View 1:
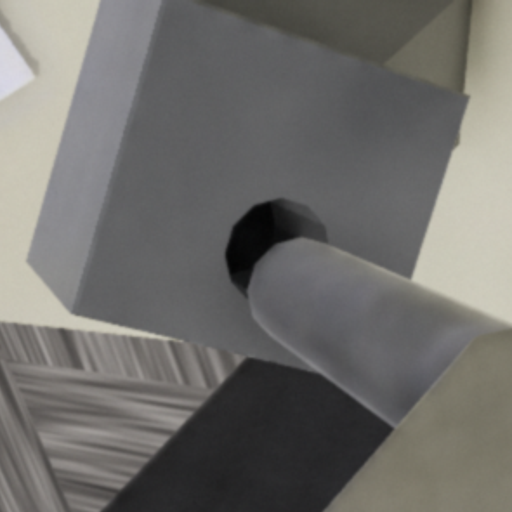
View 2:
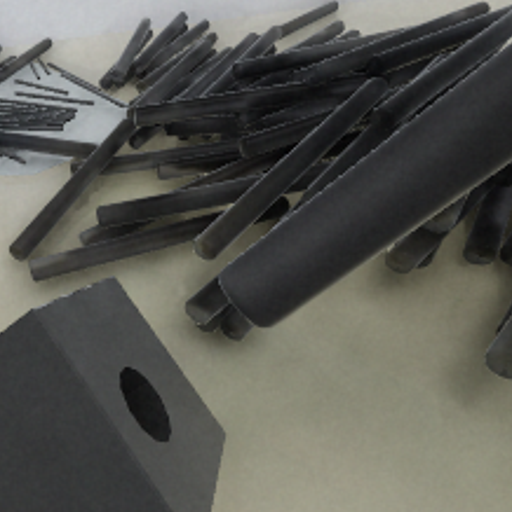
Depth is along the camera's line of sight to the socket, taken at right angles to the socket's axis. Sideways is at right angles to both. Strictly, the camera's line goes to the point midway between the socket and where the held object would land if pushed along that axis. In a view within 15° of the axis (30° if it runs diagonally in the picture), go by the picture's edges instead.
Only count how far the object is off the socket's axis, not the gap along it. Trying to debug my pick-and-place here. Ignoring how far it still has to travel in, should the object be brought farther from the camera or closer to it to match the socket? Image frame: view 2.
Farther
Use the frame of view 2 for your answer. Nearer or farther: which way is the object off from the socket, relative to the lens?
Nearer
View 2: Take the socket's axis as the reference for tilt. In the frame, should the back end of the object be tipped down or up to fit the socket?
down
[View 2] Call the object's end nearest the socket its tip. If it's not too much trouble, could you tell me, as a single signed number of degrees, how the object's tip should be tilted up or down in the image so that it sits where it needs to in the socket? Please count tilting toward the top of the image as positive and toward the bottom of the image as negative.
+4°
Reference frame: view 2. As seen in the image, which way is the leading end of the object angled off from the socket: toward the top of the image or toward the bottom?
bottom
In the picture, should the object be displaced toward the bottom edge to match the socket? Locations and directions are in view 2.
Yes
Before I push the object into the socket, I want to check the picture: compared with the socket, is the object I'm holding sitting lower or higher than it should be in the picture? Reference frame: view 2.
higher
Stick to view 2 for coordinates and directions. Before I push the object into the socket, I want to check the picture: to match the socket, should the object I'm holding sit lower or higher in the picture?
lower
